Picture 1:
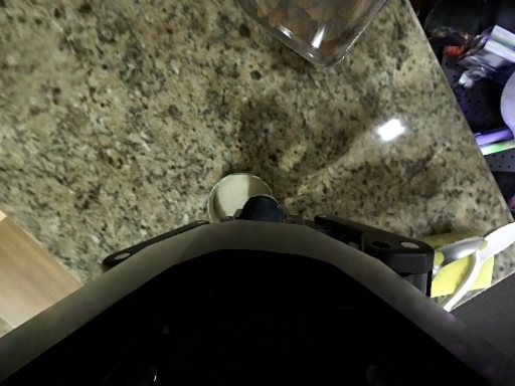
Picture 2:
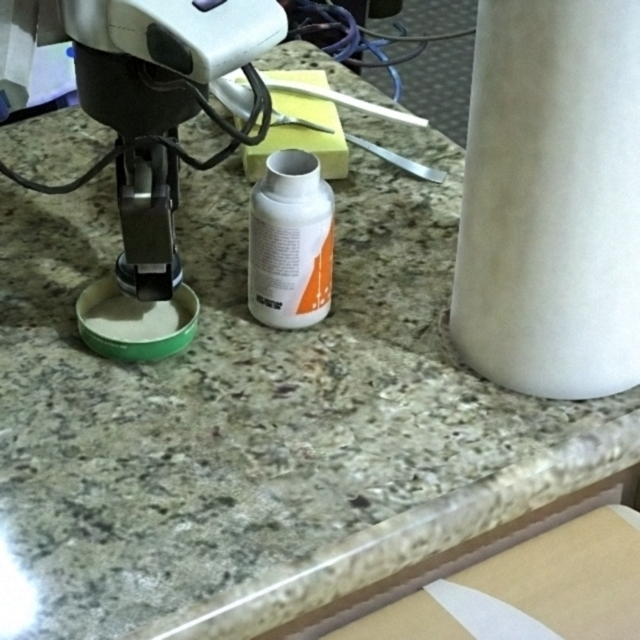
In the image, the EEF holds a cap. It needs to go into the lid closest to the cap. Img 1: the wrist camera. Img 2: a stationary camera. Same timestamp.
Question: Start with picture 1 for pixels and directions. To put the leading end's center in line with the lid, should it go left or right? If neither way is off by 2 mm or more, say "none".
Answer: Left
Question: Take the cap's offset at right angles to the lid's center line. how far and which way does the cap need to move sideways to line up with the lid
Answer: 22.0 mm left
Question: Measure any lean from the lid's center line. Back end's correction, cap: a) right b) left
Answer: a
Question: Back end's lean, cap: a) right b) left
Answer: b
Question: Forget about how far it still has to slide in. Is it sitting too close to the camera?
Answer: No
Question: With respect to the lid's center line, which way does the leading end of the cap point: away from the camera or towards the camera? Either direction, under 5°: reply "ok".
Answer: ok
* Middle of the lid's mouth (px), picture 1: (241, 207)
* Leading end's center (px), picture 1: (261, 212)
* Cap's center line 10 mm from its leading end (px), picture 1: (261, 214)
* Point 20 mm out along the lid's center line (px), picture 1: (239, 212)
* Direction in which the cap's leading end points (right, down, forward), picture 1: [0.05, -0.14, 0.99]
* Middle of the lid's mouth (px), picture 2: (137, 305)
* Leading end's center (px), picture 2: (149, 280)
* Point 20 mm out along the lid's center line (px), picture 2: (137, 277)
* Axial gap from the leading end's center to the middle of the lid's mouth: 3.7 mm
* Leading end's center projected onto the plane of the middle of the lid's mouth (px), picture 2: (149, 285)
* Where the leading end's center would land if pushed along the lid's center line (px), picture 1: (261, 211)
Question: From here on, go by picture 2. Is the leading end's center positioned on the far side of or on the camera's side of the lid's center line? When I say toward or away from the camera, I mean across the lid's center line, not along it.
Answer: Far side
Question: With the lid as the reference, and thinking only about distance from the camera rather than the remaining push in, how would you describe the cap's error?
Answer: Further from the camera than the target
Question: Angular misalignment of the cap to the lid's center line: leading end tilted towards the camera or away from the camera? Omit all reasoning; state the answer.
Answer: Away
